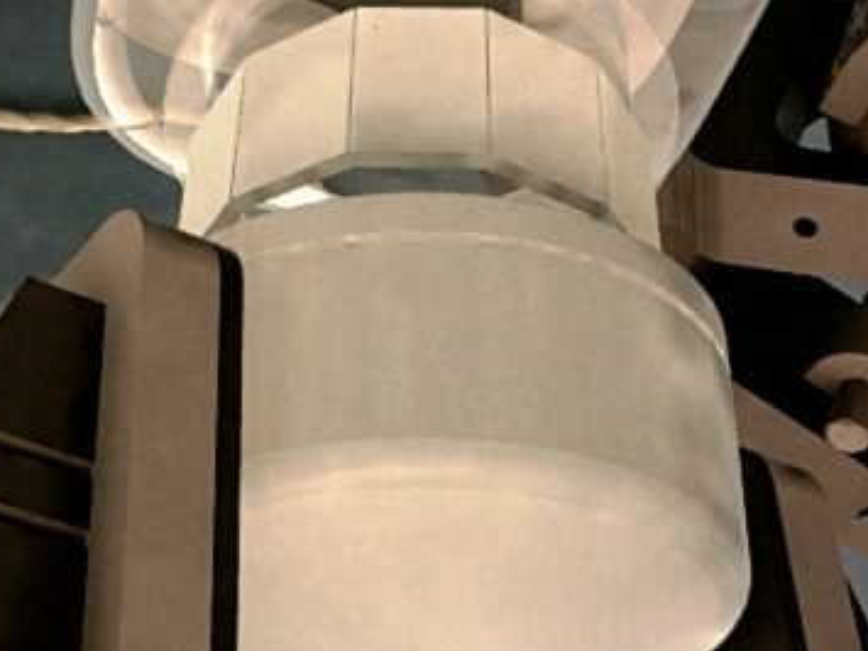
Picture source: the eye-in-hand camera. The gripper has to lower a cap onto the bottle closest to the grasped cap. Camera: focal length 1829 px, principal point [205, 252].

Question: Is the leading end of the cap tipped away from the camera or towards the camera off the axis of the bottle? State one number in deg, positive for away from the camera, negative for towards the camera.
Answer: -10
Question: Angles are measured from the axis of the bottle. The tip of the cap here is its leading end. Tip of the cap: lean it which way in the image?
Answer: Right
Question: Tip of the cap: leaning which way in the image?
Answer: Left
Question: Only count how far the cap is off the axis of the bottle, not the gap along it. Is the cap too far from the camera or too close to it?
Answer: Too close to the camera, by 3.3 mm.
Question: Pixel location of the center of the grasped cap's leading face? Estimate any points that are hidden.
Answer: [413, 365]
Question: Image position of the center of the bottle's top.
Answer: [414, 327]
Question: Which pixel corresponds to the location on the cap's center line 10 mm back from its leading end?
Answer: [415, 500]
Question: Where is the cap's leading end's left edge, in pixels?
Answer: [113, 365]
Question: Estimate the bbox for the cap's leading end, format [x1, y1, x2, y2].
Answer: [112, 189, 724, 498]
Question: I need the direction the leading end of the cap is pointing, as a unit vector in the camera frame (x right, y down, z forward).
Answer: [0.05, -0.83, 0.55]
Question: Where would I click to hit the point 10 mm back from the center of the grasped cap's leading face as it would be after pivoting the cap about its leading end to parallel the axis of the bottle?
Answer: [410, 485]
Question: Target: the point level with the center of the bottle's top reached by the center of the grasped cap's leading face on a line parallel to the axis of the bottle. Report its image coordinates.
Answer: [414, 296]
